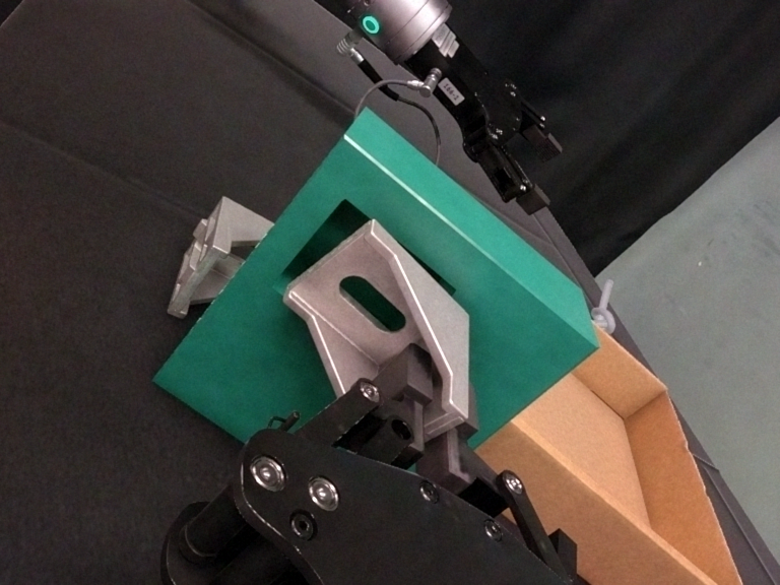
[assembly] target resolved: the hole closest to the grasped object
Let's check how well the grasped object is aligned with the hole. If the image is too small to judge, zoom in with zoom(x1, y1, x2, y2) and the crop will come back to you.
zoom(170, 70, 580, 480)
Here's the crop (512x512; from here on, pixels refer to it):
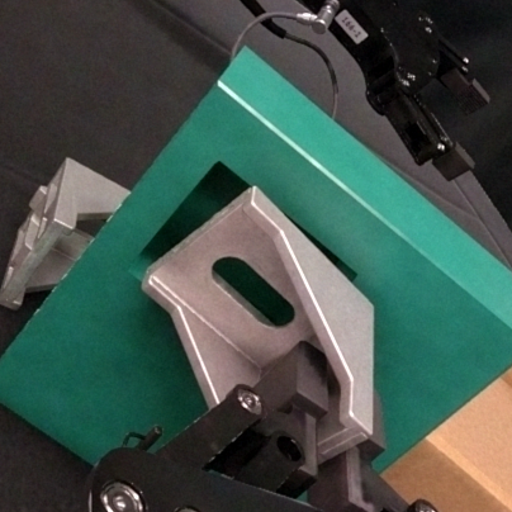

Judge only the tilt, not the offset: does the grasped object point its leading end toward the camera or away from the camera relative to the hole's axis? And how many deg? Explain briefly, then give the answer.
If it were straight, the grasped object would be seen about 28° from end-on
It's seen about 37° from end-on
Its back end leans 37 - 28 = 9° away from the camera, so its leading end points toward the camera
=> toward, 9°

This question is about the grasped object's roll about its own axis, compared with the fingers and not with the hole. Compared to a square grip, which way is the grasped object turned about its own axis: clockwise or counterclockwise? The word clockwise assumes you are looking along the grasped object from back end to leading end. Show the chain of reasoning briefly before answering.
Across its leading end, its midline runs from [206, 231] to [316, 331]
Square in the fingers, that would run from [199, 238] to [324, 325]
So it's rolled about 8° clockwise
=> clockwise

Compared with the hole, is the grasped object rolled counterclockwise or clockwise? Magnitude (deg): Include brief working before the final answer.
Across its leading end, its midline runs from [206, 231] to [316, 331]
Matched to the hole, that would run from [199, 238] to [324, 325]
So it's rolled about 8° clockwise
=> clockwise, 8°
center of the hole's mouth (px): [244, 274]
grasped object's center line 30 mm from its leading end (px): [243, 373]
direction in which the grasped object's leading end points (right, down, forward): [0.12, -0.59, 0.80]
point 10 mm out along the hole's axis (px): [237, 295]
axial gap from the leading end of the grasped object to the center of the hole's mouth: 3.2 mm
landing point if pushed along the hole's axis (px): [265, 276]
